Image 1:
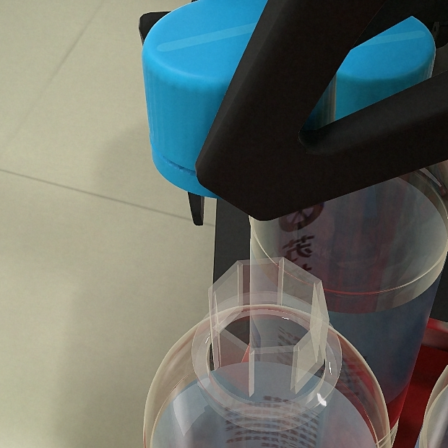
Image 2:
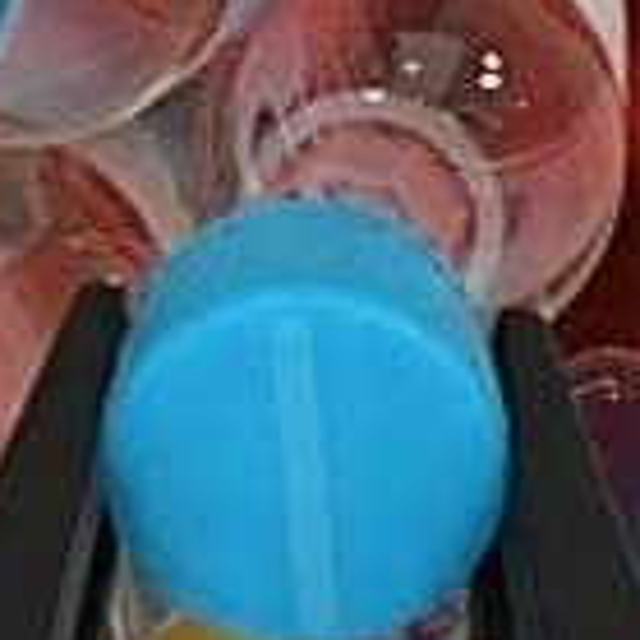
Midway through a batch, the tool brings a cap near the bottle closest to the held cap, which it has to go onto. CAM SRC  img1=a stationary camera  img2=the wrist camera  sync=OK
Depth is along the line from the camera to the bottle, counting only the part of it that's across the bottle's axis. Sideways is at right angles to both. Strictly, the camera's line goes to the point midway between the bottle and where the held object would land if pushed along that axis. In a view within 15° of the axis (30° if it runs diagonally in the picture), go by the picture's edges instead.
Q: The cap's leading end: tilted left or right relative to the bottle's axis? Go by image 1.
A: Right
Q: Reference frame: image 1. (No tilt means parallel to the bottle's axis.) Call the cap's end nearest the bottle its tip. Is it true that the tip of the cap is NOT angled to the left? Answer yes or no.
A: yes
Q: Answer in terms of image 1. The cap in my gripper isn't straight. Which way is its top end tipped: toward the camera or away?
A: Away from the camera.
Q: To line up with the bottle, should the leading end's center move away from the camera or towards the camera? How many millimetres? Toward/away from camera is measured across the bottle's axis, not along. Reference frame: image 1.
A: 3 mm towards
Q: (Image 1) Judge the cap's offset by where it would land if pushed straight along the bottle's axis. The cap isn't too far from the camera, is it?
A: Yes, it is.
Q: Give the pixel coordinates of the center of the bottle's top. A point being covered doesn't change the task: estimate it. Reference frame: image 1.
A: (267, 303)
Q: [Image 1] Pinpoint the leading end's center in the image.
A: (241, 143)
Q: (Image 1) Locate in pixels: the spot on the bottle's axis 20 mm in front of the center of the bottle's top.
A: (268, 241)
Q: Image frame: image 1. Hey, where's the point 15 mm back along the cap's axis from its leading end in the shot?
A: (237, 63)
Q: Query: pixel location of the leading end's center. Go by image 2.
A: (305, 375)
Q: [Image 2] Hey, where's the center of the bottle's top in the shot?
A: (341, 270)
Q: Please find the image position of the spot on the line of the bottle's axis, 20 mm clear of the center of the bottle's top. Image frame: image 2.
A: (305, 330)
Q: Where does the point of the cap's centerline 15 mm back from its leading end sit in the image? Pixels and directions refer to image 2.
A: (304, 450)
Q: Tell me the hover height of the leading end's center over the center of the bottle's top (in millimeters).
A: 42
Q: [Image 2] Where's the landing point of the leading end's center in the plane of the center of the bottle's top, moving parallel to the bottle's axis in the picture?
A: (382, 237)
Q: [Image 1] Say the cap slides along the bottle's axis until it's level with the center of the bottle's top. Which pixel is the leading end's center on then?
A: (242, 290)
